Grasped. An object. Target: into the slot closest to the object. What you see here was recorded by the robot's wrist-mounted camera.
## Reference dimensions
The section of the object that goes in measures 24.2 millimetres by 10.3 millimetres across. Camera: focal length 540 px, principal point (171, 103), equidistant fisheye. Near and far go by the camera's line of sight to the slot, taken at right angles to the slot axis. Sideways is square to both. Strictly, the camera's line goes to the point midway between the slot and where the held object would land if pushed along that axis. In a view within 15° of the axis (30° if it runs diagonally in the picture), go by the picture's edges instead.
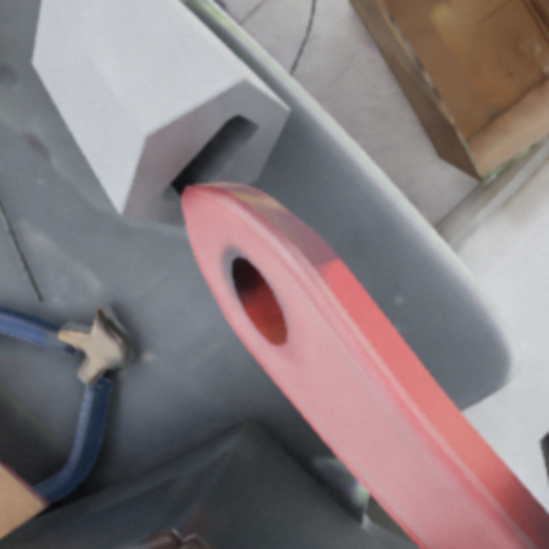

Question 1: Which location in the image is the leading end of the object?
(197, 188)
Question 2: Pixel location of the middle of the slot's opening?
(209, 162)
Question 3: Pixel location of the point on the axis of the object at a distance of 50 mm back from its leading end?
(344, 372)
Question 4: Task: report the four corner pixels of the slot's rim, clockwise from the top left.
(235, 111), (261, 126), (186, 205), (156, 197)
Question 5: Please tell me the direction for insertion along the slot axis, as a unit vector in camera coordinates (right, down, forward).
[-0.49, -0.61, 0.62]
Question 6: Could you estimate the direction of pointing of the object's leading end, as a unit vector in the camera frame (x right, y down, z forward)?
[-0.49, -0.56, 0.67]
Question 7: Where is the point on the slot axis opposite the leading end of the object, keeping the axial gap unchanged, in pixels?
(217, 171)
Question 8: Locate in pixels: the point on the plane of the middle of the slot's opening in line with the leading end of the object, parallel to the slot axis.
(189, 178)
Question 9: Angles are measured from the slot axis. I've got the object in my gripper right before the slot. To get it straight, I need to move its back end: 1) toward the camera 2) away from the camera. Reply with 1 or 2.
2
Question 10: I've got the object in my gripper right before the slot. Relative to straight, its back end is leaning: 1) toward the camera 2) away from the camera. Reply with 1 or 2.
1
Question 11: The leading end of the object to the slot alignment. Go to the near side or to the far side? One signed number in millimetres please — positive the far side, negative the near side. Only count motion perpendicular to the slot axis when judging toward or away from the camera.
0
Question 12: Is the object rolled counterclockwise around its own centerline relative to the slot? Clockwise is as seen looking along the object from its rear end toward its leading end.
yes
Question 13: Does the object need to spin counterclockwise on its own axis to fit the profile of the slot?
no
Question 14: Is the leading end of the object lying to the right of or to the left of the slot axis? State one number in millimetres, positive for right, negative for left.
-6
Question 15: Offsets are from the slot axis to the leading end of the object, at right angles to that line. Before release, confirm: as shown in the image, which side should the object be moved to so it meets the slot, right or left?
Right
